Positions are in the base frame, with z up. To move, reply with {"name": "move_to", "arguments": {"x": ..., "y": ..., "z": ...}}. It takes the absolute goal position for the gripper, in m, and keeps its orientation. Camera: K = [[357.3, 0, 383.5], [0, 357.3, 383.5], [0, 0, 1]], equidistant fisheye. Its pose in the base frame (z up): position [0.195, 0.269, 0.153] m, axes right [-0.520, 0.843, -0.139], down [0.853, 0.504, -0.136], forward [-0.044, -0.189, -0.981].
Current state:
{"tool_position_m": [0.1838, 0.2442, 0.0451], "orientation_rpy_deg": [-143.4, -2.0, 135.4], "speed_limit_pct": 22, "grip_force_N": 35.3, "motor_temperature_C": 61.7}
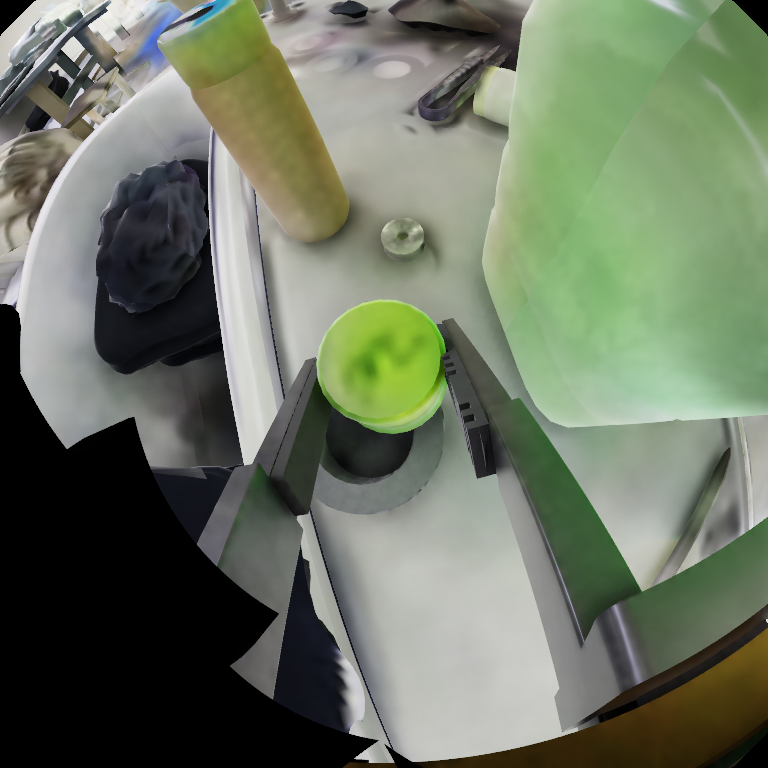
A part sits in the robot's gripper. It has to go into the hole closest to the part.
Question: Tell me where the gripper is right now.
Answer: [0.1838, 0.2442, 0.0451]
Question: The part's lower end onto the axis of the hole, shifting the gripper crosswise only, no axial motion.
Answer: {"name": "move_to", "arguments": {"x": 0.2051, "y": 0.2432, "z": 0.0451}}
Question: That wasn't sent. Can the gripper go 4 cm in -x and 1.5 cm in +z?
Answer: {"name": "move_to", "arguments": {"x": 0.1438, "y": 0.2442, "z": 0.0601}}
